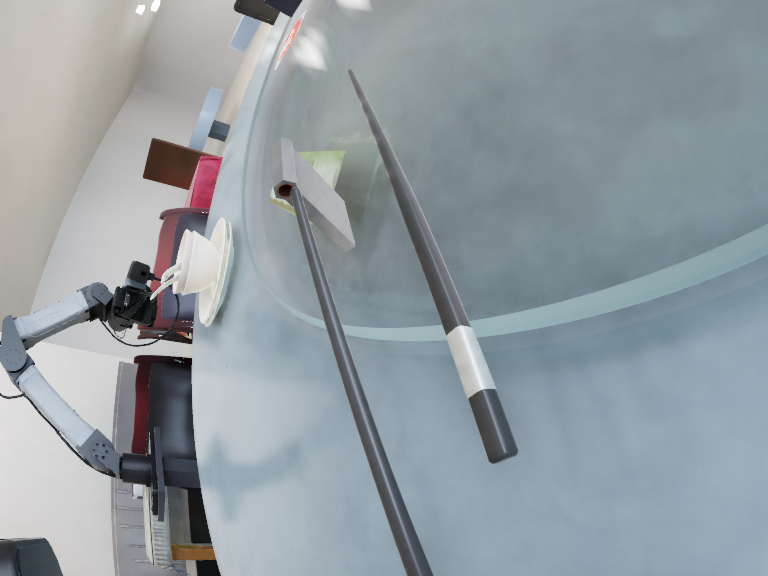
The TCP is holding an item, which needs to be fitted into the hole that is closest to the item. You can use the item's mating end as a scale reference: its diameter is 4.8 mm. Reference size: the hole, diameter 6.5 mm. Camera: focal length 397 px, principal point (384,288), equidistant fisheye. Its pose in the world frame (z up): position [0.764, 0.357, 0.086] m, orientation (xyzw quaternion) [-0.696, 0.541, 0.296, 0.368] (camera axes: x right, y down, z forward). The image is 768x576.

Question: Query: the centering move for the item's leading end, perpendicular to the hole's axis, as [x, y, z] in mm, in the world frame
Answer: [-1.9, 1.8, 2.9]
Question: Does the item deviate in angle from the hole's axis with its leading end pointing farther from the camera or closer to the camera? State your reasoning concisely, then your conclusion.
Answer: Leading end at (294,189)
50 mm back along its center line: (322,286)
If it were straight, that would be at (304,276)
The difference has a component of 15.1 px farther from the camera
At about 1.83 px/mm, that's 15.1 / 1.83 = 8.3 mm
Its back end leans asin(8.3 / 50) = 10° that way, so its leading end points closer to the camera
Final answer: closer
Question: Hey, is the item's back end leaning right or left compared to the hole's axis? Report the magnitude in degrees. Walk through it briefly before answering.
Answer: Leading end at (294,189)
50 mm back along its center line: (322,286)
If it were straight, that would be at (304,276)
The difference has a component of 16.4 px right
At about 2.82 px/mm, that's 16.4 / 2.82 = 5.8 mm
Its back end leans asin(5.8 / 50) = 7° that way, so its leading end points left
Final answer: 7° right
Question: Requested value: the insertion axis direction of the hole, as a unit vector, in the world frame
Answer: [0.68, 0.73, 0.00]
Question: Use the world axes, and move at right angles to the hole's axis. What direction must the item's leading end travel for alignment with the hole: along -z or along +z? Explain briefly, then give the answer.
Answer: Move right ≈ -3.8 mm, along [0.35, -0.33, -0.88]
Move farther from the camera ≈ 0.9 mm, along [-0.64, 0.60, -0.48]
z: -3.8 × -0.88 + 0.9 × -0.48 = 2.9 mm
Final answer: +z
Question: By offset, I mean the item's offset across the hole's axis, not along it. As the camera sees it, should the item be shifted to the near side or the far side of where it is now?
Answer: the far side
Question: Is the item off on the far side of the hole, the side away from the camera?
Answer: No
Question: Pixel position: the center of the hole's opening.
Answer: (285,190)
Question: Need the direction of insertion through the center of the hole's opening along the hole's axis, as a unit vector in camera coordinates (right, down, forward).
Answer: [-0.23, -0.77, 0.60]
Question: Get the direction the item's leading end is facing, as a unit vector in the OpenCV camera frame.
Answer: [-0.32, -0.84, 0.44]
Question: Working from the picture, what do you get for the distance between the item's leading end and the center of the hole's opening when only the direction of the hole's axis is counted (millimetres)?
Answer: 1.2
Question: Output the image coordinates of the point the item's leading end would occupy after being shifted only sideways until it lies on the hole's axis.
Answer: (286,192)
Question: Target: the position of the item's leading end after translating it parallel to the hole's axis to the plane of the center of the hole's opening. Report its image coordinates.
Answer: (294,187)
